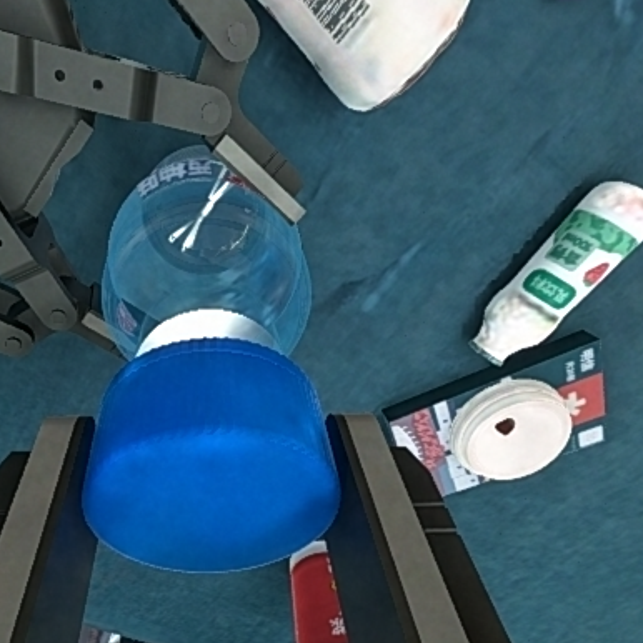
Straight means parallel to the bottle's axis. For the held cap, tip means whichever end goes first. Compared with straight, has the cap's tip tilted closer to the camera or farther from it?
Closer to the camera.
